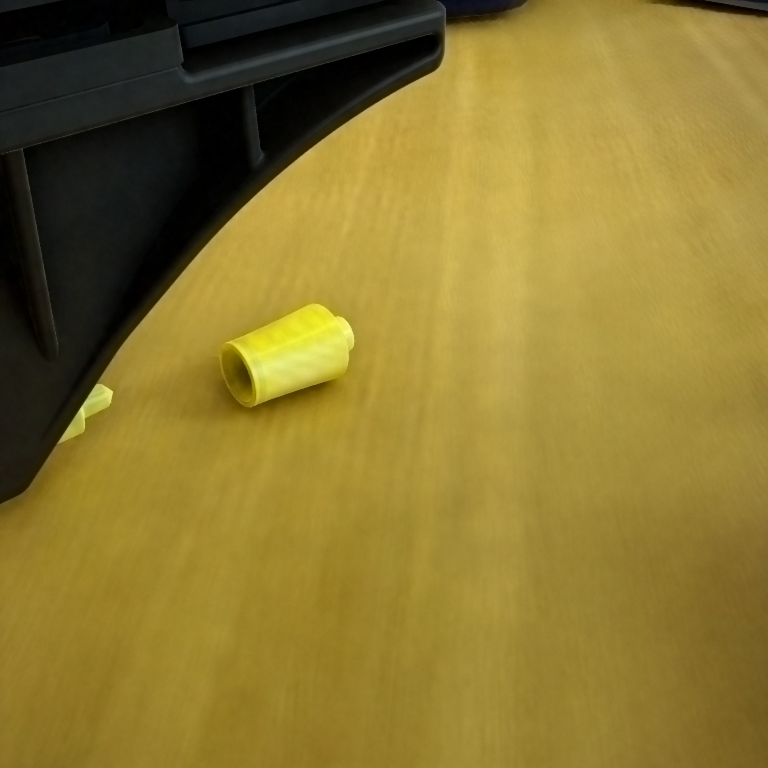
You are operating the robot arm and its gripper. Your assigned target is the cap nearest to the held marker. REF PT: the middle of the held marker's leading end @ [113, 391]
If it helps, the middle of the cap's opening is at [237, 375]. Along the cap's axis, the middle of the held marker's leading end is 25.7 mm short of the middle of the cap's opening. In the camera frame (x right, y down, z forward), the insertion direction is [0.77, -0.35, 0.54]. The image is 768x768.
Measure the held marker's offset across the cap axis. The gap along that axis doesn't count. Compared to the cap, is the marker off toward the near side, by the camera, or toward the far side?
Toward the far side, 4.7 mm.

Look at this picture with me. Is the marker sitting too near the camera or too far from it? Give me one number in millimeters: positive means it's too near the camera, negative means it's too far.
-4.7 mm

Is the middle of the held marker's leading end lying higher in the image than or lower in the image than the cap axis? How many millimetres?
Higher, 6.6 mm

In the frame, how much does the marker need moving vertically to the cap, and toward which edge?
6.6 mm, toward the bottom edge

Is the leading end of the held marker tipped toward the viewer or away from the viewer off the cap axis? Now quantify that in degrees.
Away, 1.2°

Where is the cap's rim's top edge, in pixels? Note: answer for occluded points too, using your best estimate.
[226, 349]

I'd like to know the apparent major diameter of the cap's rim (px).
56 px

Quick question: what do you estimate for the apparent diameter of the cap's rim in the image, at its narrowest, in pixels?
23 px

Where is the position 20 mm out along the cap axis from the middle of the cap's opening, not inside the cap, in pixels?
[156, 408]

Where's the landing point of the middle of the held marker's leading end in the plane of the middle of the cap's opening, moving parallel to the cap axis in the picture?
[218, 351]

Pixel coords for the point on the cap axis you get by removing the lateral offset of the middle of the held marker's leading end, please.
[131, 418]
